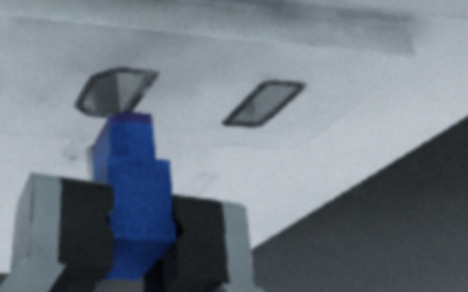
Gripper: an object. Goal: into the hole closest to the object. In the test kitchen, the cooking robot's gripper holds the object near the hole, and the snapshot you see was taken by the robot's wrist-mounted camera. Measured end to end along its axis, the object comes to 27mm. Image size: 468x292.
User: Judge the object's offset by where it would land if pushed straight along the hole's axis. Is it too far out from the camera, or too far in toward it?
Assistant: Too far in toward the camera, 7.2 mm.

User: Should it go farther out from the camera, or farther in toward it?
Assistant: Farther out from the camera, 7.2 mm.

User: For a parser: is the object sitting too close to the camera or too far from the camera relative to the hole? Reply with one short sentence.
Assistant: It is too close to the camera.

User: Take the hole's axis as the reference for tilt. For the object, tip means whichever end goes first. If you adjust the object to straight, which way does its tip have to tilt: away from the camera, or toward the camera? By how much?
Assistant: Toward the camera, 6 degrees

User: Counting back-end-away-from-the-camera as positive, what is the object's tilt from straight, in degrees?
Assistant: -6 degrees

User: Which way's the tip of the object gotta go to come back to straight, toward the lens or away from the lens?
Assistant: Toward
